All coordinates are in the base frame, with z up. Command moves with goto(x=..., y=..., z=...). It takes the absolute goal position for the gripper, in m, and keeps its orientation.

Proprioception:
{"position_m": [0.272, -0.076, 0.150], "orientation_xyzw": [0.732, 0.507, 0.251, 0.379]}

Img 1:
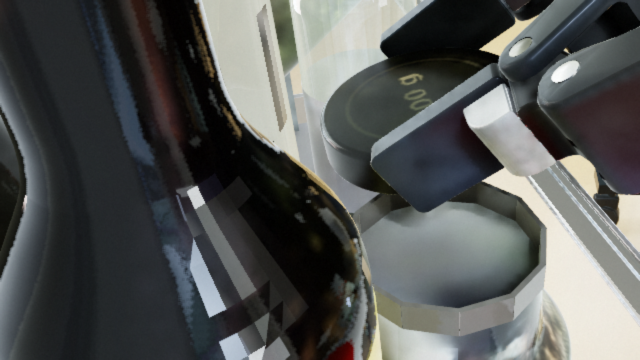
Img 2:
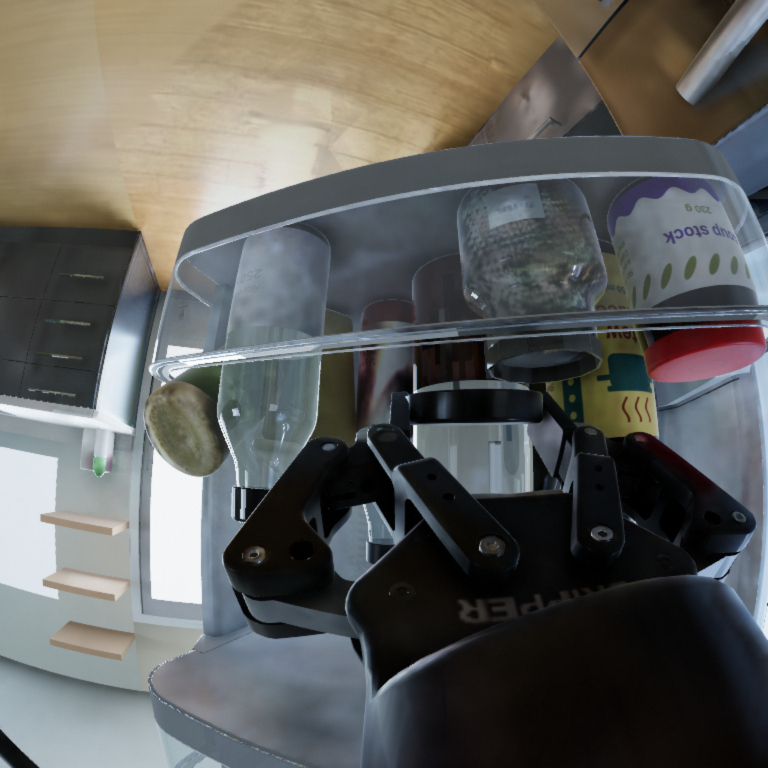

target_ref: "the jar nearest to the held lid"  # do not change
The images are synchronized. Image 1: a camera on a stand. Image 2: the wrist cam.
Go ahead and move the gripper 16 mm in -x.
goto(x=0.256, y=-0.076, z=0.150)
